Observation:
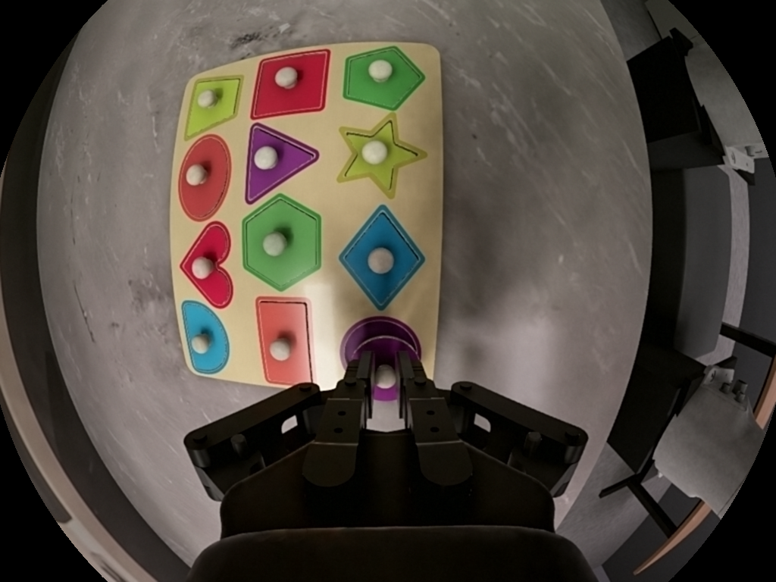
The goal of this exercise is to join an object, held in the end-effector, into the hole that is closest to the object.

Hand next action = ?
Swing the object's rear end 2° further from the camera, pivoting on its leading end. Move the object 3 mm to the left and 8 mm nearer to the camera. Then guide it straight in.
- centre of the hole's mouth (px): (380, 355)
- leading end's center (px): (385, 368)
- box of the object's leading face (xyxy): [350, 335, 420, 398]
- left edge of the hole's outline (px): (344, 353)
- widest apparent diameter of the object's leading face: 70 px
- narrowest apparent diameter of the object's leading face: 63 px
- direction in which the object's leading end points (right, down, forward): [0.00, -0.16, 0.99]
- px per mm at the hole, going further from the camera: 1.5
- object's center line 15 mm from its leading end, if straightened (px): (384, 381)
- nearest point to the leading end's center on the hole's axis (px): (380, 356)
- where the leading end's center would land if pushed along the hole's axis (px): (385, 367)
